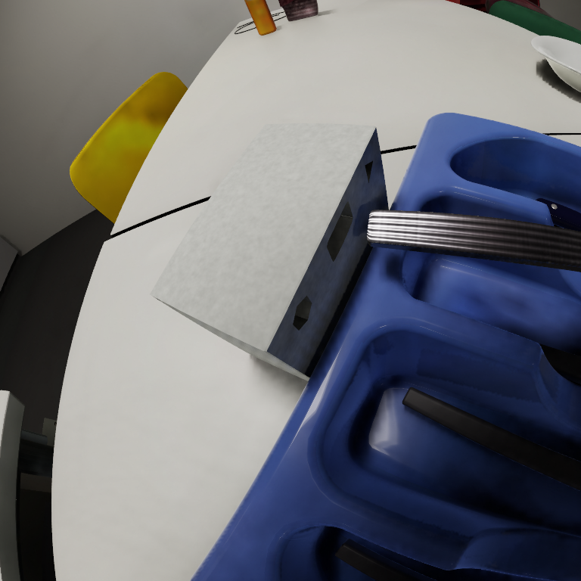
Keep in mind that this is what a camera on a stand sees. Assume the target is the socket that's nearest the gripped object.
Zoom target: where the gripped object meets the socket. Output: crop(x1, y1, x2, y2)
crop(290, 110, 520, 340)
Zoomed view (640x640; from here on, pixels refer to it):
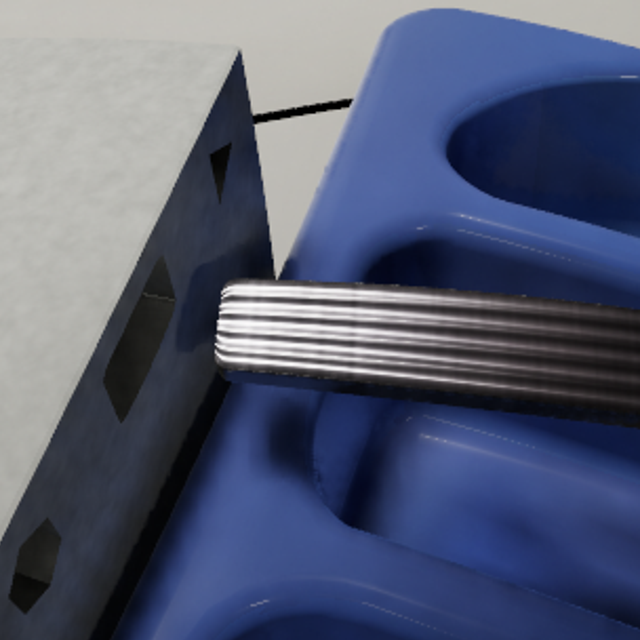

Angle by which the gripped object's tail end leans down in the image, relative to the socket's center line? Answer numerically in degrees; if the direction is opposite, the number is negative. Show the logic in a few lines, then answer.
Leading end at (221, 329)
30 mm back along its center line: (479, 350)
If it were straight, that would be at (475, 390)
The difference has a component of 41.1 px up in the image
At about 9.13 px/mm, that's 41.1 / 9.13 = 4.5 mm
Its tail end leans asin(4.5 / 30) = 9° that way, so its leading end points down in the image
Final answer: -9

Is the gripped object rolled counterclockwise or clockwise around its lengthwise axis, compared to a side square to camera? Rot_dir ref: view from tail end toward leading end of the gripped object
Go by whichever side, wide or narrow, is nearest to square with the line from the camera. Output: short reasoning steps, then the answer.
Across its leading end, its midline runs from (214, 374) to (227, 285)
Square to the camera, that would run from (219, 379) to (223, 279)
So it's rolled about 26° clockwise
Final answer: clockwise

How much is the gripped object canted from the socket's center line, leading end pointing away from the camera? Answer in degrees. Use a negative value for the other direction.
-4

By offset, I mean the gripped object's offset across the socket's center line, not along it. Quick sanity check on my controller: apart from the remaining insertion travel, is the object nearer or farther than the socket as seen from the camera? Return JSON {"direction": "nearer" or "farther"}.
{"direction": "farther"}

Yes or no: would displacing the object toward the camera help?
Yes

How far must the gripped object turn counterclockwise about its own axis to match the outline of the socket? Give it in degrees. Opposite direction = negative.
-10

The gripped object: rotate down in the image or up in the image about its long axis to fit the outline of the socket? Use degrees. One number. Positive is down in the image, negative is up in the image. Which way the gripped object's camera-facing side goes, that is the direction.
-10

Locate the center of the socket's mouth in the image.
(142, 338)

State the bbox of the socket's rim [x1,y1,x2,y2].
[103, 256, 175, 420]

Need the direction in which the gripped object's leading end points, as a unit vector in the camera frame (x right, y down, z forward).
[-0.89, -0.11, 0.43]

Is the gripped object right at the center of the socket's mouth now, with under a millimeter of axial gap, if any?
no

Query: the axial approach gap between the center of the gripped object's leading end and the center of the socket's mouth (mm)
6.9 mm

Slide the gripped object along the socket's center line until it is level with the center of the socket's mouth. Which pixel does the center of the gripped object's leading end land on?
(167, 317)
